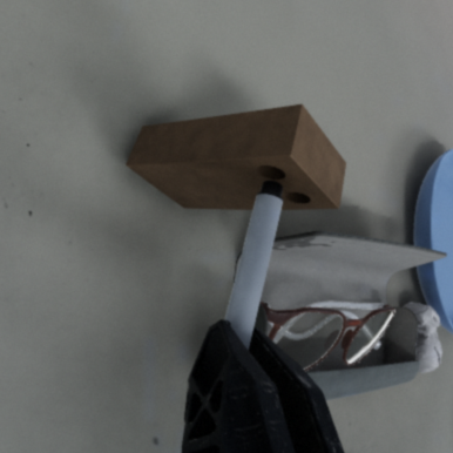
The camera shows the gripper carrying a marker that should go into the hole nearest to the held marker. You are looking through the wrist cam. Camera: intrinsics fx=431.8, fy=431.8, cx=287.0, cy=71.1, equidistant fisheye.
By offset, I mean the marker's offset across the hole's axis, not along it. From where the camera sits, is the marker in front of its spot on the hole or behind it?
behind
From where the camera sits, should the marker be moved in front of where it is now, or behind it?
in front
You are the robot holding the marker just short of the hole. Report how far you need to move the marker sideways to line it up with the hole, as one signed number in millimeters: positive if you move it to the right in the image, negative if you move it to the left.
-1.6 mm
